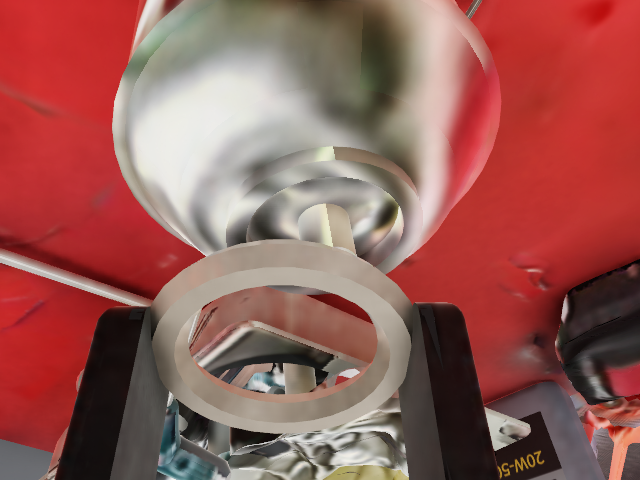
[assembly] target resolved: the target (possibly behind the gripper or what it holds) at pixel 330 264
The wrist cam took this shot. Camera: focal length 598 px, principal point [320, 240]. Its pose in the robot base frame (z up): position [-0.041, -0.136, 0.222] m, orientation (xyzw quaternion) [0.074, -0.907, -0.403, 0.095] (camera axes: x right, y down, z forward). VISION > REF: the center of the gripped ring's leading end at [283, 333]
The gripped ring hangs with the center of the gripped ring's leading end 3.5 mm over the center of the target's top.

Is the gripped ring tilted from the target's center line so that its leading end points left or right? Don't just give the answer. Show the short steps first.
Leading end at [283, 333]
10 mm back along its center line: [282, 386]
If it were straight, that would be at [289, 392]
The difference has a component of 5.5 px left
At about 7.0 px/mm, that's 5.5 / 7.0 = 0.8 mm
Its tail end leans asin(0.8 / 10) = 5° that way, so its leading end points right
Answer: Right
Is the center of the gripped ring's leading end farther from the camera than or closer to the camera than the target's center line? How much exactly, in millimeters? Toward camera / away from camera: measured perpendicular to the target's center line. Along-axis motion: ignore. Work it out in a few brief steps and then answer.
Leading end at [283, 333], target at [330, 264]
Gap along the axis ≈ 3.5 mm
Pushed straight on, it lands at [282, 314]
Its miss has a component of 43.4 px farther from the camera
Scale that way ≈ 3.91 px/mm
Offset = 43.4 / 3.91 = 11.1 mm
Answer: 11.1 mm farther
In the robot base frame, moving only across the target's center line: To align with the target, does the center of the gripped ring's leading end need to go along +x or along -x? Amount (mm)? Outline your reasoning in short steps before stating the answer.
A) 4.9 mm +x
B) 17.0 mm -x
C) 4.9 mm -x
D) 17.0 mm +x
Move right ≈ 8.1 mm, along [-0.96, -0.26, 0.00]
Move farther from the camera ≈ -11.1 mm, along [-0.26, 0.96, 0.00]
x: 8.1 × -0.96 + -11.1 × -0.26 = -4.9 mm
Answer: C
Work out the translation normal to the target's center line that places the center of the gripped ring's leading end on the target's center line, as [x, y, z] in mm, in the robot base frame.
[-4.9, -12.8, 0.0]
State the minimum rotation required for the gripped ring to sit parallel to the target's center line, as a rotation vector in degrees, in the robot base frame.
[-7, -7, 0]
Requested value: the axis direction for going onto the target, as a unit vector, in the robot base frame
[0.00, 0.00, -1.00]
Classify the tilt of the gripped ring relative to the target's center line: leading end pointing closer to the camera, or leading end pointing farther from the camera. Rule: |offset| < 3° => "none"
Farther
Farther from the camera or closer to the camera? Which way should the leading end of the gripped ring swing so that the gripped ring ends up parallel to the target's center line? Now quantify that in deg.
9° closer
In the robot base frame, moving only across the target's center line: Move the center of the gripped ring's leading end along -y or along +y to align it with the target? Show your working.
Move right ≈ 8.1 mm, along [-0.96, -0.26, 0.00]
Move farther from the camera ≈ -11.1 mm, along [-0.26, 0.96, 0.00]
y: 8.1 × -0.26 + -11.1 × 0.96 = -12.8 mm
Answer: -y
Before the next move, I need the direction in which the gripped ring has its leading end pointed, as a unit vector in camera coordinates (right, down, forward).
[-0.02, -0.64, 0.77]
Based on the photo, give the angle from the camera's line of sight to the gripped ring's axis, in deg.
49
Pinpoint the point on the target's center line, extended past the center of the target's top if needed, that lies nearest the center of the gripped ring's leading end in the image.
[333, 284]
